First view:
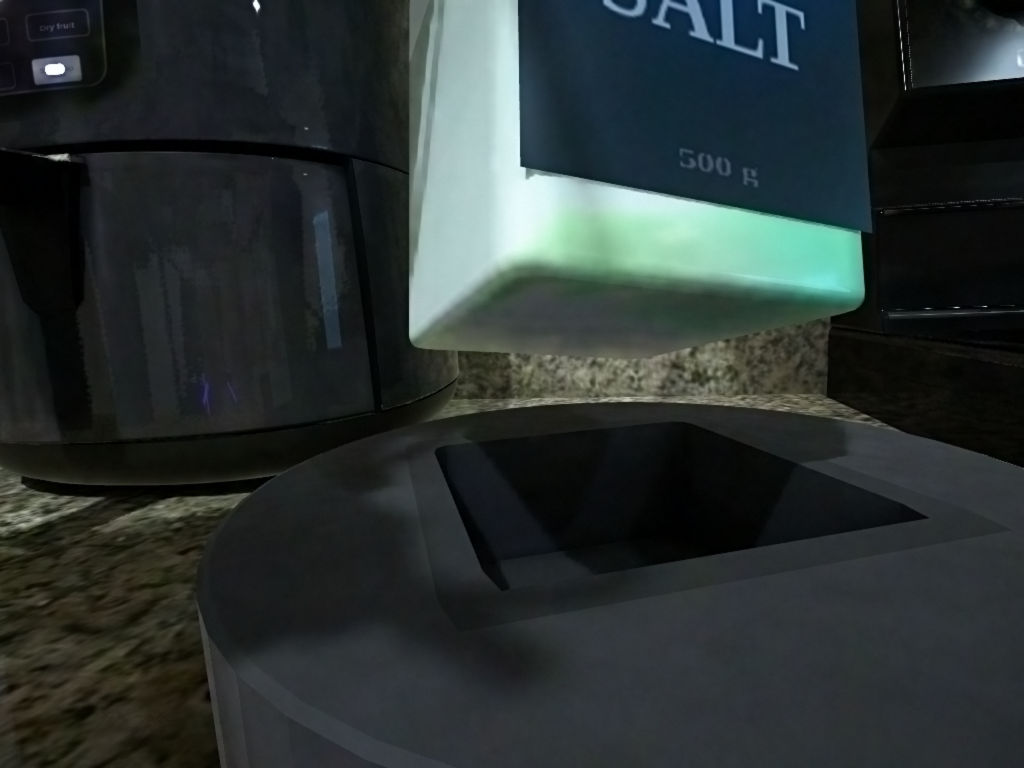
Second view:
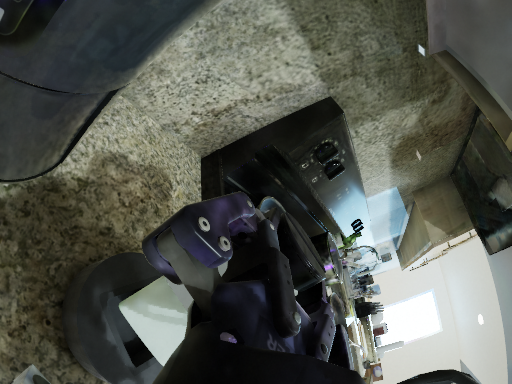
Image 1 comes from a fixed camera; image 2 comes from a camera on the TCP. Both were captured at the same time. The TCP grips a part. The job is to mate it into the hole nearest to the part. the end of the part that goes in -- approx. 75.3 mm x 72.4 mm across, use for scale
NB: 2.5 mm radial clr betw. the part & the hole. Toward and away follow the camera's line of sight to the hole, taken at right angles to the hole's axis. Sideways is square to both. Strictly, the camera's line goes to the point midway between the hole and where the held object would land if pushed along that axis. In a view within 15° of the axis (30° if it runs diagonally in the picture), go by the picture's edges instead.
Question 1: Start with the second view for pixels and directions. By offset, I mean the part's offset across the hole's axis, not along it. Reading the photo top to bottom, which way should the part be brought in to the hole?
Toward the bottom
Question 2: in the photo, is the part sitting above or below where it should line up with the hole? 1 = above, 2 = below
1
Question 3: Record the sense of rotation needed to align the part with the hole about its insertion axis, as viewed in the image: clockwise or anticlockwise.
clockwise
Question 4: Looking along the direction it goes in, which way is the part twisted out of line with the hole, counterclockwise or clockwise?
It's twisted 8° counterclockwise out of line.
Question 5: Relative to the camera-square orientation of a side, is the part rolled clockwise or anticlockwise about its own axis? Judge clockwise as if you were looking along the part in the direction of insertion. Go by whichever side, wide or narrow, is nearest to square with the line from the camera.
anticlockwise
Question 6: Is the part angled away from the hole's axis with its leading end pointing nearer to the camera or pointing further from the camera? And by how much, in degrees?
0 degrees
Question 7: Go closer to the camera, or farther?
Farther.
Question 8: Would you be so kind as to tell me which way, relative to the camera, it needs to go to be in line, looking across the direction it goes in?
Away from the camera
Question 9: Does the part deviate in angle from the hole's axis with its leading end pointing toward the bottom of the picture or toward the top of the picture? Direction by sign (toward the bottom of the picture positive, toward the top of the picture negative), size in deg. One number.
15
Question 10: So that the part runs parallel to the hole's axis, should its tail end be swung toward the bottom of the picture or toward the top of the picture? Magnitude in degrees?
down, 15 degrees
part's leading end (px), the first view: (600, 332)
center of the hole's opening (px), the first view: (623, 473)
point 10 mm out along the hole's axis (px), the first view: (623, 429)
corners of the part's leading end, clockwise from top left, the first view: (406, 349), (512, 267), (876, 308), (639, 360)
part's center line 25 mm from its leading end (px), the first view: (598, 222)
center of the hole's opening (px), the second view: (145, 323)
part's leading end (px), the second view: (159, 320)
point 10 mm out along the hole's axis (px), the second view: (151, 323)
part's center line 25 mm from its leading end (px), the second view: (174, 314)
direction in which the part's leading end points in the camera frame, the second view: [-0.80, 0.56, 0.22]
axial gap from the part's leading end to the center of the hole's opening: 31.5 mm
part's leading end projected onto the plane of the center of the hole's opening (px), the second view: (142, 320)
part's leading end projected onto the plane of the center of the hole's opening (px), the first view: (603, 469)
